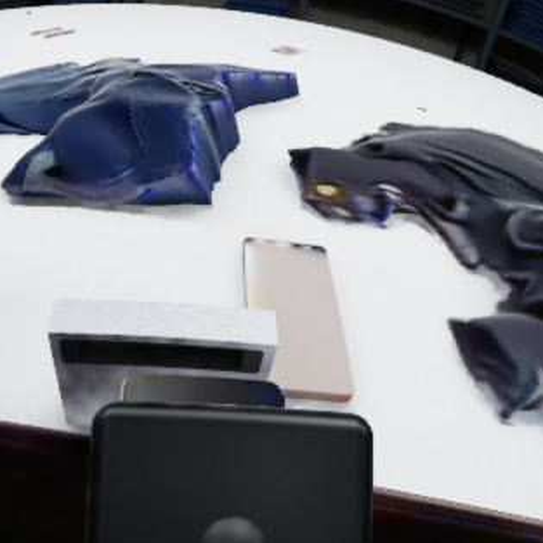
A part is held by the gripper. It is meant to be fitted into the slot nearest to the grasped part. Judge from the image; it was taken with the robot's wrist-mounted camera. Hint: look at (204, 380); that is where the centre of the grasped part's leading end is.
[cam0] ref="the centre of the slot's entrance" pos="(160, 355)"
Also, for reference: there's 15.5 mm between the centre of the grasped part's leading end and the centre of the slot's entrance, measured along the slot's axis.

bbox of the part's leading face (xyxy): [127, 371, 280, 390]
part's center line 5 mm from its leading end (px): (203, 389)
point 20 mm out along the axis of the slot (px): (157, 386)
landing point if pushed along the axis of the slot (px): (204, 356)
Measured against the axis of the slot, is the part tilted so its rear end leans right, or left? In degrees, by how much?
0°
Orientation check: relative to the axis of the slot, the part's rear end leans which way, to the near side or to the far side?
far side
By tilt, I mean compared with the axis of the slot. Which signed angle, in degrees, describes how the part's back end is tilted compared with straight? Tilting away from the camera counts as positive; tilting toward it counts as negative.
+7°
